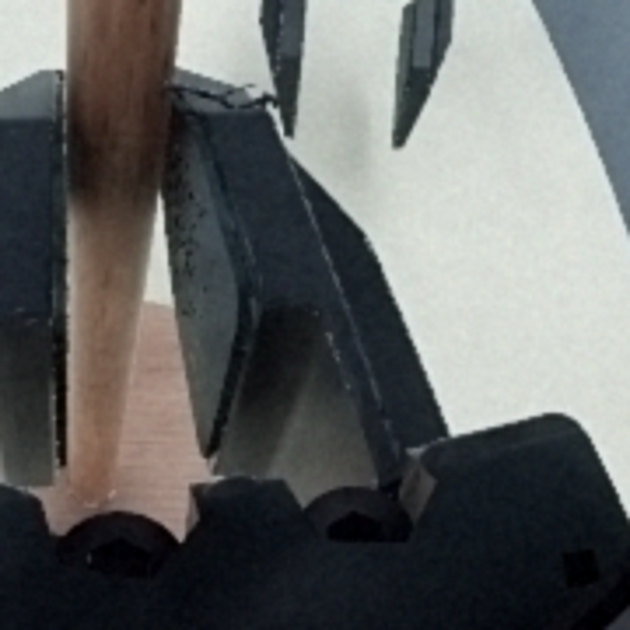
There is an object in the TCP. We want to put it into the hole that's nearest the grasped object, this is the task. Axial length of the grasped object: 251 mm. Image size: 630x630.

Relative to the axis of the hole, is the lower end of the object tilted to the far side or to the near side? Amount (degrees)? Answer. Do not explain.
Far side, 11°
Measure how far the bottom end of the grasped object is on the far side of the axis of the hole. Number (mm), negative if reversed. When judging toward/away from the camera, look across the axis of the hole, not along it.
-2
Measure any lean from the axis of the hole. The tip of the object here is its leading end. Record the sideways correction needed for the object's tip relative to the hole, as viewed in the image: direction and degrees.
Right, 2°
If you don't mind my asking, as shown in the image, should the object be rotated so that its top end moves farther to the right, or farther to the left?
Its top end should move 2° farther to the left.
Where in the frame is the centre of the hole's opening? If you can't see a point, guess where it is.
(91, 485)
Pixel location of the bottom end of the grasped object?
(91, 484)
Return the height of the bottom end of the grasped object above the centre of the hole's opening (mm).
4 mm
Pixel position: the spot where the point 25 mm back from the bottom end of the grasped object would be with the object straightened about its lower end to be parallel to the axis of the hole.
(90, 442)
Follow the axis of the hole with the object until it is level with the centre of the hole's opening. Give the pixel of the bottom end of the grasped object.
(92, 490)
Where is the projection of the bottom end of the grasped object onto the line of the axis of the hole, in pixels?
(91, 479)
